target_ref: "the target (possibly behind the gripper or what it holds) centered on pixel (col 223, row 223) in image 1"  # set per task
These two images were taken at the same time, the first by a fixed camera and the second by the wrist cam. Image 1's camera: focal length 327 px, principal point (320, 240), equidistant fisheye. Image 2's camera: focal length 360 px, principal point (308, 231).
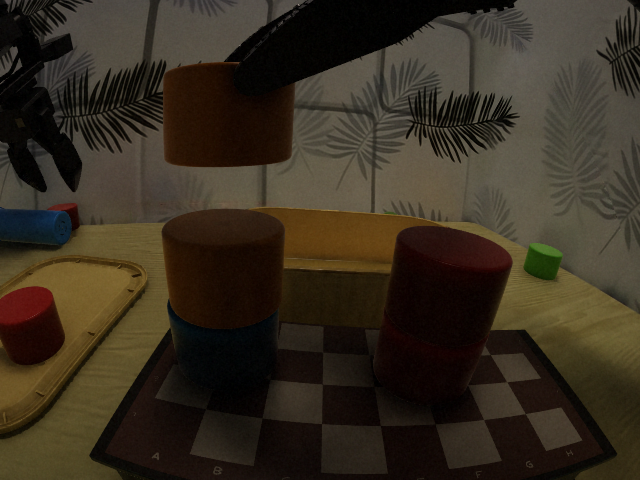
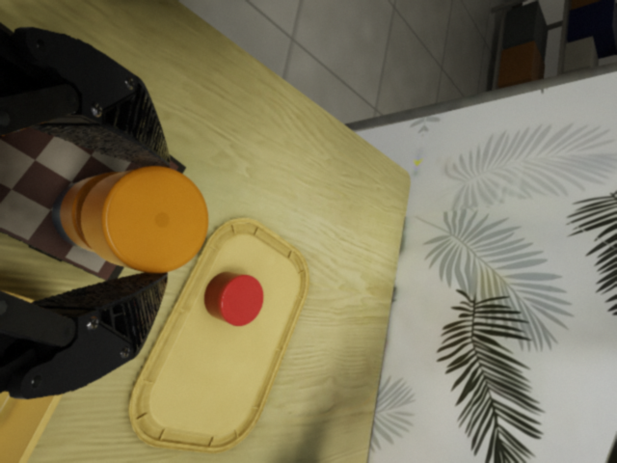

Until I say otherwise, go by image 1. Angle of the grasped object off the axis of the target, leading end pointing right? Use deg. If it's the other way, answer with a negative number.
1
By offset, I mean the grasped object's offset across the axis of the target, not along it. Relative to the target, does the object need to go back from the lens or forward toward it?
Forward toward the lens, 3 mm.
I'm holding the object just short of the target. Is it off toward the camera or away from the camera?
It's off away from the camera.
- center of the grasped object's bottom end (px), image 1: (227, 158)
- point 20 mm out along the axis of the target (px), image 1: (223, 177)
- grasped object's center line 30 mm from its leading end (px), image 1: (229, 87)
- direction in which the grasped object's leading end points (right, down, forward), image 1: [-0.06, 0.93, 0.36]
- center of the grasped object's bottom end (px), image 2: (133, 219)
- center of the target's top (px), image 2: (122, 214)
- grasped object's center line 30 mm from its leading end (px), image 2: (156, 220)
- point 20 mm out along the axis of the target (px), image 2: (133, 214)
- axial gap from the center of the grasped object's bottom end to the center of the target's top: 0.028 m
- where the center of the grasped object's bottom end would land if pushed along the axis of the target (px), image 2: (118, 218)
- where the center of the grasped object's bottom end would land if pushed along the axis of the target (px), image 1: (227, 221)
